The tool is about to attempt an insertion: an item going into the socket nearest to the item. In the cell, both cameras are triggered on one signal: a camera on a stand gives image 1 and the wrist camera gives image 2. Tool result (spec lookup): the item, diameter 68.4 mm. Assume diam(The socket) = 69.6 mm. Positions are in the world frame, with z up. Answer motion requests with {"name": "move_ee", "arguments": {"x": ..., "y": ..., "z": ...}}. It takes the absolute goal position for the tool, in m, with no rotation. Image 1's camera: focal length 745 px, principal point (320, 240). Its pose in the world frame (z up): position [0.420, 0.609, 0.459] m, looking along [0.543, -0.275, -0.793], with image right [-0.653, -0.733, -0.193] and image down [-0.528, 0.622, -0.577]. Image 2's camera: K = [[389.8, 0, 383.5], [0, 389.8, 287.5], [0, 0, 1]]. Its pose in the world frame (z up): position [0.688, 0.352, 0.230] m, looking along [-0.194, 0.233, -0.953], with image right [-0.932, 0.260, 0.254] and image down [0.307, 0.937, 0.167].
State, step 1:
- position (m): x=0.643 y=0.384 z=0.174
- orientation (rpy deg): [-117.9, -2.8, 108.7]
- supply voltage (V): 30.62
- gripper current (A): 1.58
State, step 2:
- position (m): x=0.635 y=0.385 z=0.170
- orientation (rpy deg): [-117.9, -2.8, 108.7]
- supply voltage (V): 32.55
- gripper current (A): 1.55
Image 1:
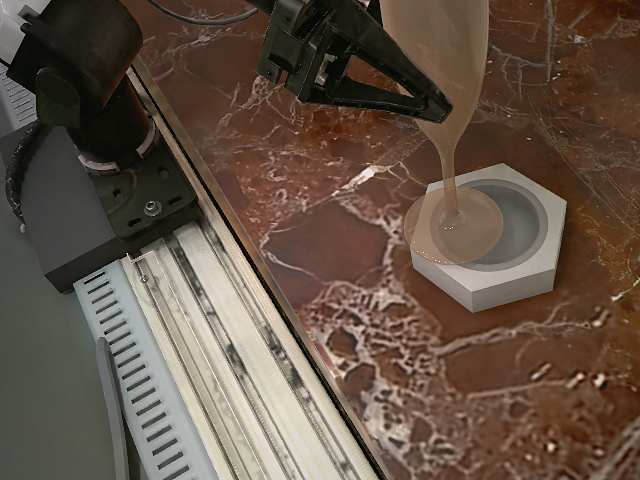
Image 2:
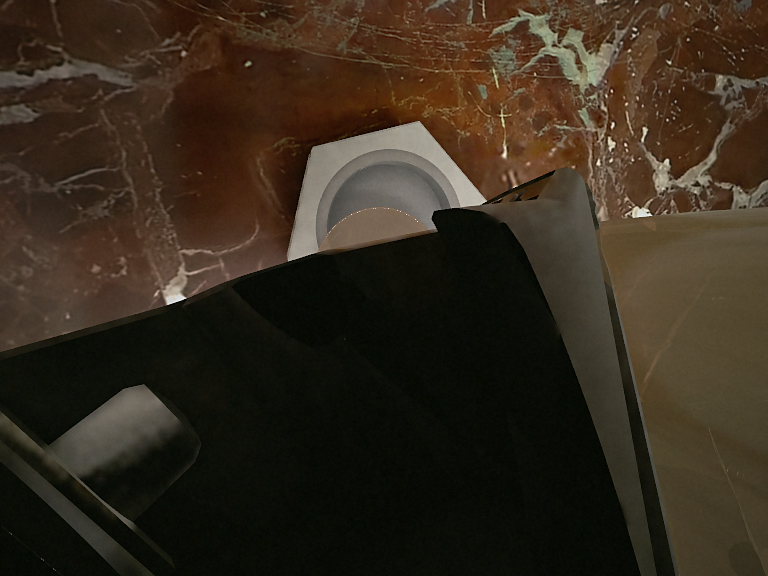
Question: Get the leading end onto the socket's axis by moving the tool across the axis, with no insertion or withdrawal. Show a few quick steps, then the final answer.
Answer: Now at x=0.635 y=0.385 z=0.170
Move by x=-0.014 y=-0.020 z=0.000
x: 0.635 - 0.014 = 0.621
y: 0.385 - 0.020 = 0.365
z: 0.170 + 0.000 = 0.170
So: {"name": "move_ee", "arguments": {"x": 0.621, "y": 0.365, "z": 0.170}}
